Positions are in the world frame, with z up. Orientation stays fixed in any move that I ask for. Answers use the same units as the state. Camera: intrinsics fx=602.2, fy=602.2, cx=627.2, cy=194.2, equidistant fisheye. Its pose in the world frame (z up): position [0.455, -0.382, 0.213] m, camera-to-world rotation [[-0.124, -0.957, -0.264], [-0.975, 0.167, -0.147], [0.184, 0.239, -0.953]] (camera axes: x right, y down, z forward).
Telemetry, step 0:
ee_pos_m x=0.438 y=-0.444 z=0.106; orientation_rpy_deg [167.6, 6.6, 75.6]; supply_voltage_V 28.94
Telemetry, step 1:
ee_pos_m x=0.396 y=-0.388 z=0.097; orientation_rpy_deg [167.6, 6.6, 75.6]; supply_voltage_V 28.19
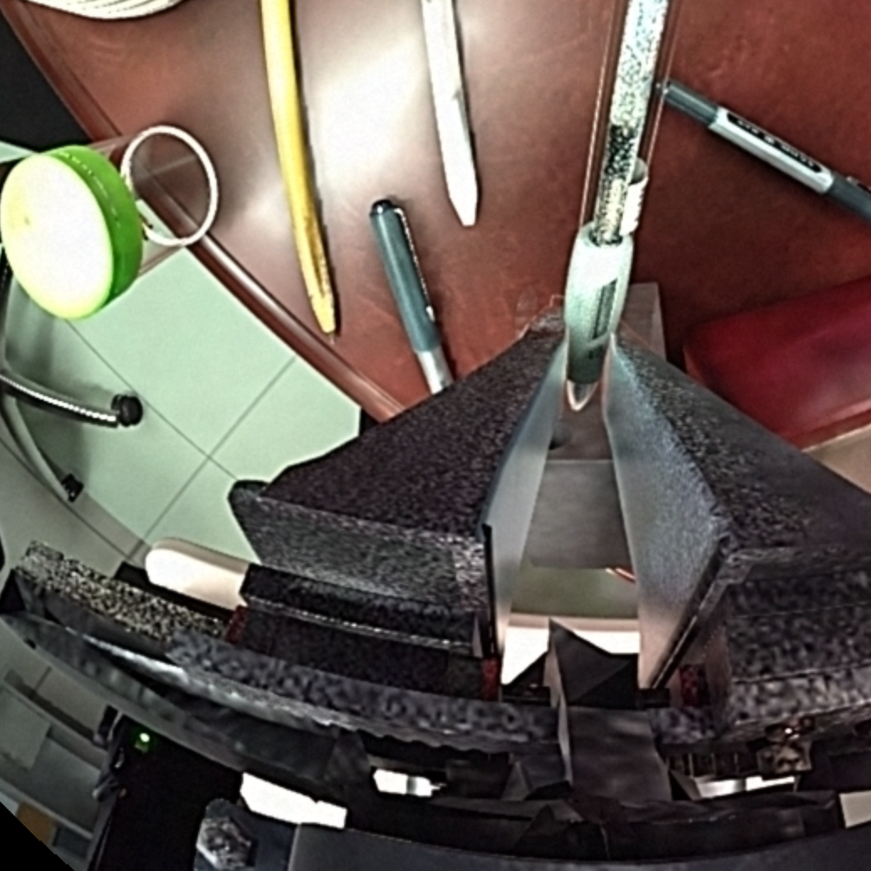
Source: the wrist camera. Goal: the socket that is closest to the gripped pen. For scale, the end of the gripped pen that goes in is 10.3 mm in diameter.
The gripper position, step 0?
x=0.438 y=-0.444 z=0.106
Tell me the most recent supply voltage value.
28.19 V
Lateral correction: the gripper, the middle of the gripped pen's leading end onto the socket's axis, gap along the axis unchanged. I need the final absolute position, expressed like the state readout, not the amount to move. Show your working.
Now at x=0.396 y=-0.388 z=0.097
Move by x=0.000 y=0.008 z=-0.001
x: 0.396 + 0.000 = 0.396
y: -0.388 + 0.008 = -0.380
z: 0.097 - 0.001 = 0.096
=> x=0.396 y=-0.380 z=0.096
